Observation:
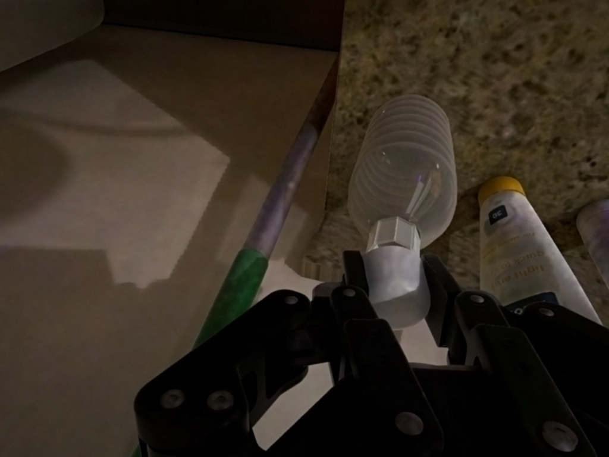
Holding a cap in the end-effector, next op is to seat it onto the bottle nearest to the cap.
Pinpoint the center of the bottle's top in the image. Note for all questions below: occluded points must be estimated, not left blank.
[391, 260]
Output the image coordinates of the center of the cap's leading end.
[388, 270]
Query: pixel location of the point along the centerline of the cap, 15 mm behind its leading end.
[393, 297]
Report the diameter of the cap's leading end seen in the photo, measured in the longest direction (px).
68
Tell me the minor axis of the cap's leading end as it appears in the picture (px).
48
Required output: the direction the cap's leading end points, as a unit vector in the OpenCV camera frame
[0.05, -0.62, 0.79]
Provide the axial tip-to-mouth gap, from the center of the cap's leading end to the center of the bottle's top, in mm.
6.5
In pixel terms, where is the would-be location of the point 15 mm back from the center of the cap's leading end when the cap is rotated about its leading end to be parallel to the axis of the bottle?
[385, 294]
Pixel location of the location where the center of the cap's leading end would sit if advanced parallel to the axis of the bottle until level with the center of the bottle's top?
[390, 261]
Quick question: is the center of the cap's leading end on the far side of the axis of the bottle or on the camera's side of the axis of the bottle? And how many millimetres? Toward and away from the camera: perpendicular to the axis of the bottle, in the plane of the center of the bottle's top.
0.5 mm to the far side
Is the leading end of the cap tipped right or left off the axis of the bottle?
Left
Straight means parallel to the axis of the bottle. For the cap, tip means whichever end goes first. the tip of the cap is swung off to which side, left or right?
left
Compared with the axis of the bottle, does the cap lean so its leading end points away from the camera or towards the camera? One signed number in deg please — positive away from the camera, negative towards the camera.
-4
